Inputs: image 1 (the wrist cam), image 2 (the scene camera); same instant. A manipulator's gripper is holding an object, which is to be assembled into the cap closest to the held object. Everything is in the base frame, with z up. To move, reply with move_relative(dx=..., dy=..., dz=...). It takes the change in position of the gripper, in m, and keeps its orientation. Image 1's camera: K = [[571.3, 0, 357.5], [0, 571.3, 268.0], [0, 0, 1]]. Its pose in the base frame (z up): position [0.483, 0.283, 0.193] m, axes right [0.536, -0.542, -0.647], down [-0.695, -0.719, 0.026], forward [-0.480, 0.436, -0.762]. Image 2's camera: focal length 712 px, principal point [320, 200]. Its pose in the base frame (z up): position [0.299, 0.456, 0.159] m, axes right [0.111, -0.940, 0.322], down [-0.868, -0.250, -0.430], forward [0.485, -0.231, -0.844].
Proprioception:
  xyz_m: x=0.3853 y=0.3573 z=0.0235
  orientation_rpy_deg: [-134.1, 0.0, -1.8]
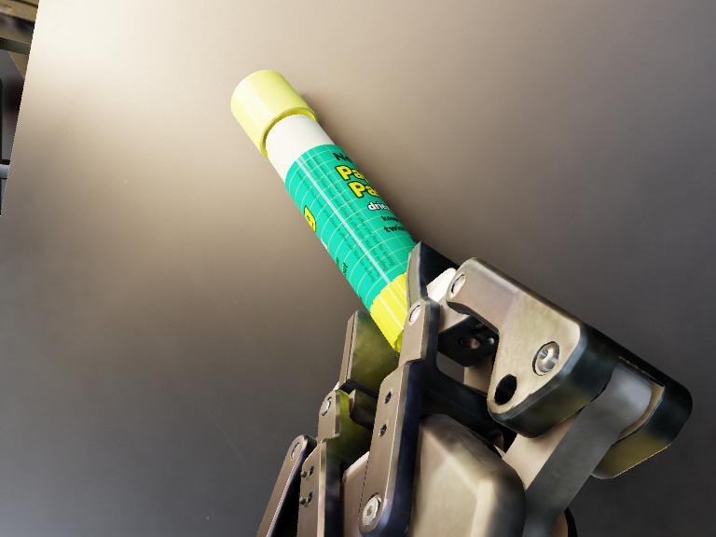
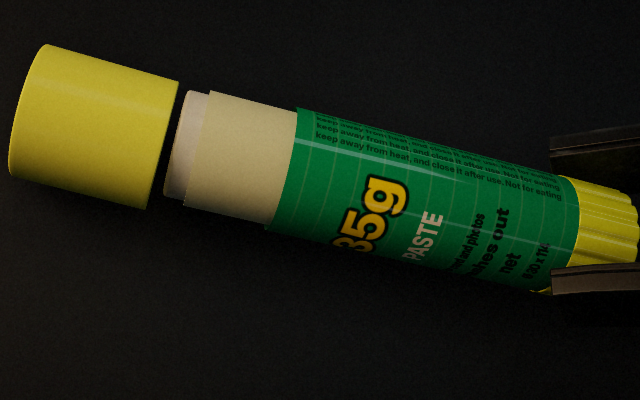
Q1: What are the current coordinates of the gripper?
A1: x=0.3853 y=0.3573 z=0.0235
